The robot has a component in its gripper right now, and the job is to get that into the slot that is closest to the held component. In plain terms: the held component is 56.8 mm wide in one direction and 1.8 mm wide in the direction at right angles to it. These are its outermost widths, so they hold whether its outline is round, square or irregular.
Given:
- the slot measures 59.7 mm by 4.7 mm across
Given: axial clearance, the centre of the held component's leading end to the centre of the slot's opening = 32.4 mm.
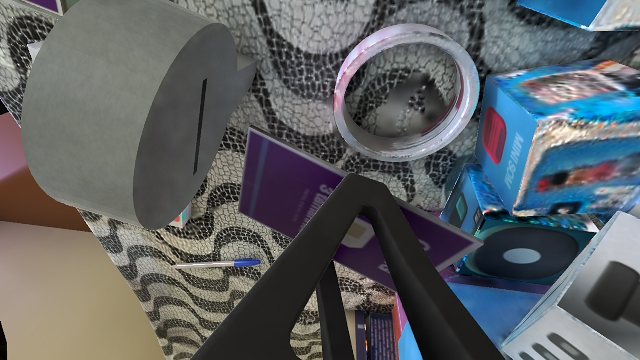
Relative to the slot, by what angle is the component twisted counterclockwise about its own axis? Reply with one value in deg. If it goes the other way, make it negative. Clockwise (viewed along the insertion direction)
10
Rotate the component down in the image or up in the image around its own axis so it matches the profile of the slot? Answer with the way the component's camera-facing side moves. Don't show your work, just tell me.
up
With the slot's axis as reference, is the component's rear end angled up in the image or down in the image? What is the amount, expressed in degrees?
7 degrees down
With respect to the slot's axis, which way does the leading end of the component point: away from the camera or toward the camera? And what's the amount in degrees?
9 degrees away
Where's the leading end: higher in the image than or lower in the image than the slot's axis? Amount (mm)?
12.1 mm lower
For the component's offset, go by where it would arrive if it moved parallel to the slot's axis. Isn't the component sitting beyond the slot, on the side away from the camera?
No
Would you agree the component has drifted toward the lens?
Yes
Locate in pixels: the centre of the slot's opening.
[199, 132]
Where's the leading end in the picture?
[243, 175]
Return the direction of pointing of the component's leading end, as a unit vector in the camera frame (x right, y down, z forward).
[-0.89, -0.45, 0.02]
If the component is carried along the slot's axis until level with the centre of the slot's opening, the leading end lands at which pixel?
[167, 148]
